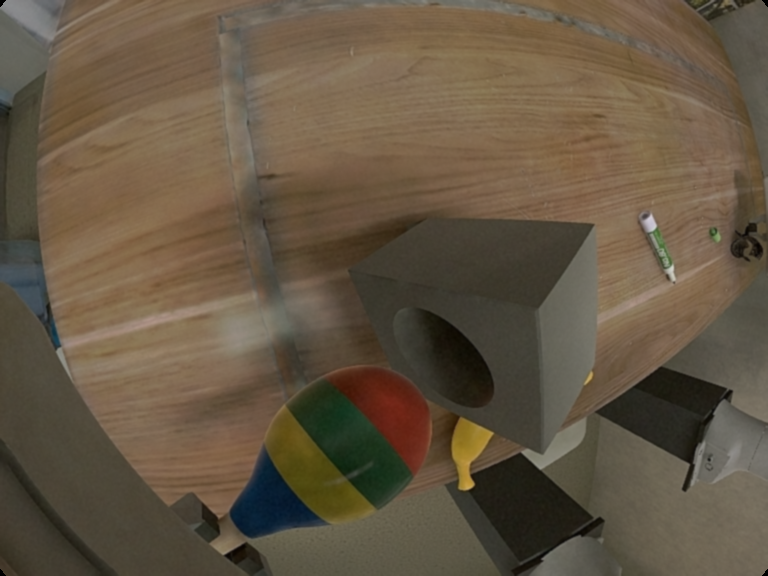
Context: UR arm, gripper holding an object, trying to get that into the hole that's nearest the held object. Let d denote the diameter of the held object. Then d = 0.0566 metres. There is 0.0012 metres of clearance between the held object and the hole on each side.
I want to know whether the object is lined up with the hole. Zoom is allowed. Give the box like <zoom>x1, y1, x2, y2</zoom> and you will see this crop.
<zoom>80, 116, 540, 576</zoom>
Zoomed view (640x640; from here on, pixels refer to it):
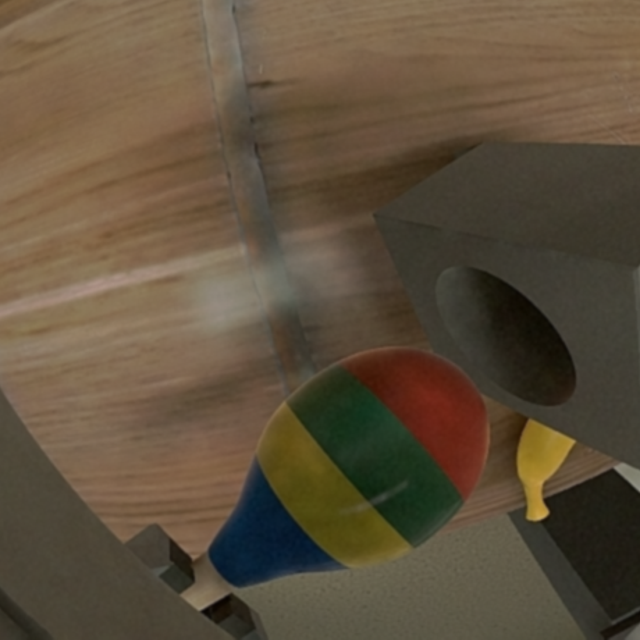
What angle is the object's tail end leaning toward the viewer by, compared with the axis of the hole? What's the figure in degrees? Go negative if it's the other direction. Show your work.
If it were straight, the object would be seen about 69° from end-on
It's seen about 74° from end-on
Its tail end leans 74 - 69 = 5° away from the viewer, so its leading end points toward the viewer
Answer: -5
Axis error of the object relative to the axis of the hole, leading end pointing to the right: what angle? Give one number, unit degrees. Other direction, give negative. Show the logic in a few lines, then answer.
Leading end at (464, 376)
50 mm back along its center line: (335, 486)
If it were straight, that would be at (337, 489)
The difference has a component of 3.5 px to the left
At about 3.6 px/mm, that's 3.5 / 3.6 = 1.0 mm
Its tail end leans asin(1.0 / 50) = 1° that way, so its leading end points to the right
Answer: 1
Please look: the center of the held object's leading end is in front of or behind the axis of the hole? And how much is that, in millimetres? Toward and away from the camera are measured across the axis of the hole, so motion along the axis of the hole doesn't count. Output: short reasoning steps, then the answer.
Leading end at (464, 376), hole at (500, 341)
Gap along the axis ≈ 18.9 mm
Pushed straight in, it lands at (504, 337)
Its miss has a component of 5.3 px toward the viewer
Scale that way ≈ 1.44 px/mm
Offset = 5.3 / 1.44 = 3.7 mm
Answer: 3.7 mm in front
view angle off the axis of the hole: 63°
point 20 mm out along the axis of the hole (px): (458, 381)
